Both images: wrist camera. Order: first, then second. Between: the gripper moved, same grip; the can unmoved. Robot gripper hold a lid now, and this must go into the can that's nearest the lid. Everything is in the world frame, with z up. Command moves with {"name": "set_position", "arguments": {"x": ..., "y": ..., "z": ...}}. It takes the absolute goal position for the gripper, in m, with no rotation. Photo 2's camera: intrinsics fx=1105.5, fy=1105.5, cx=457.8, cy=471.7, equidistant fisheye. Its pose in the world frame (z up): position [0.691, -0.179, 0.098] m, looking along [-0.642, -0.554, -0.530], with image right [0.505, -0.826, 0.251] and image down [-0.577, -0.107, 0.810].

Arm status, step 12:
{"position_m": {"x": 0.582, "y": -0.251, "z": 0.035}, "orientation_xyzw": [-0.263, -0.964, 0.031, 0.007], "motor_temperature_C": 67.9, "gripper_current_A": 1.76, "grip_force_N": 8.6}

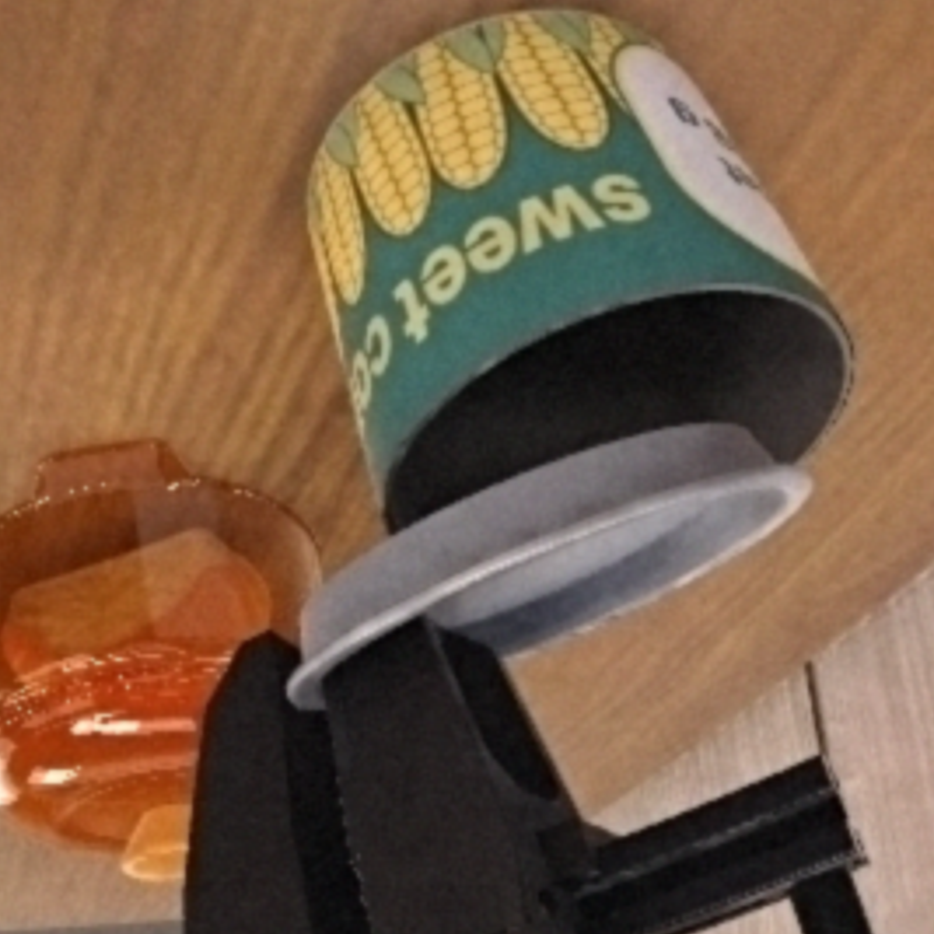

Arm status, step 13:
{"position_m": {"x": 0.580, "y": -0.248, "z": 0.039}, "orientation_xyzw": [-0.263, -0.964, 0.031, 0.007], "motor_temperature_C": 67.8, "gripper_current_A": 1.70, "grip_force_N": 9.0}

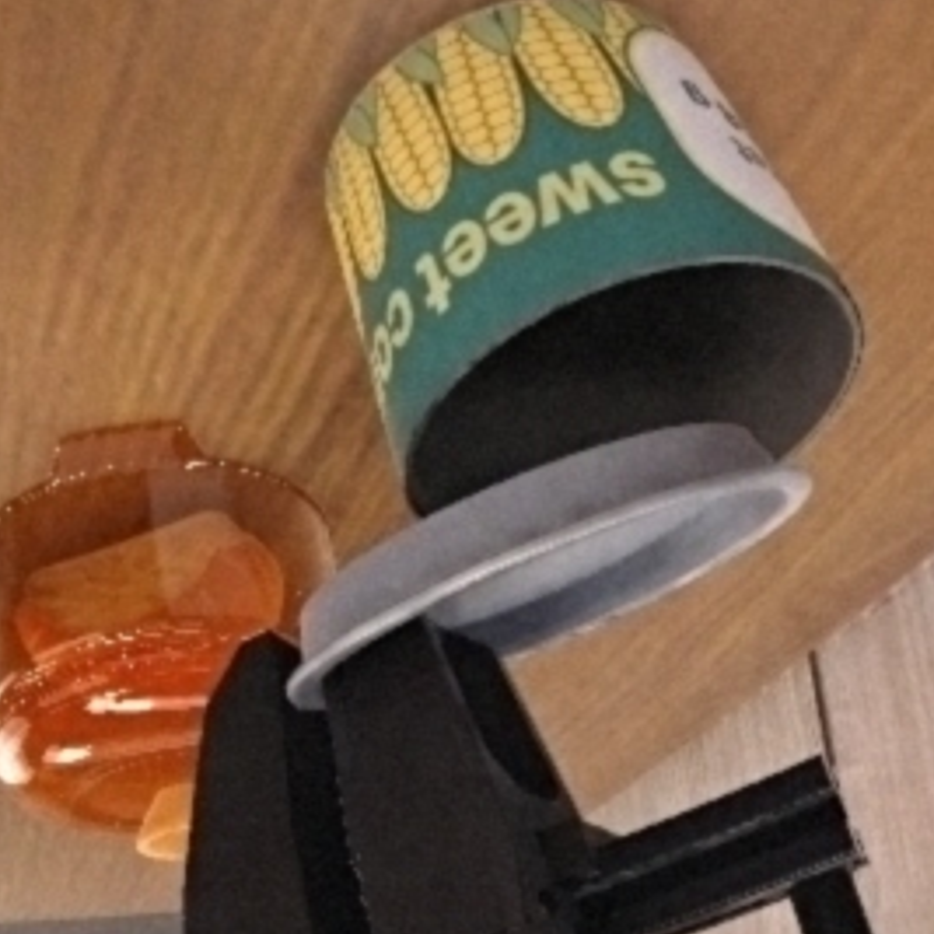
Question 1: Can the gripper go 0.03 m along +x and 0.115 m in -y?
{"name": "set_position", "arguments": {"x": 0.610, "y": -0.363, "z": 0.039}}
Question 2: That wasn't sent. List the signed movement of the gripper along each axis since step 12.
{"x": -0.002, "y": 0.003, "z": 0.004}
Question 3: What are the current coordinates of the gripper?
{"x": 0.580, "y": -0.248, "z": 0.039}
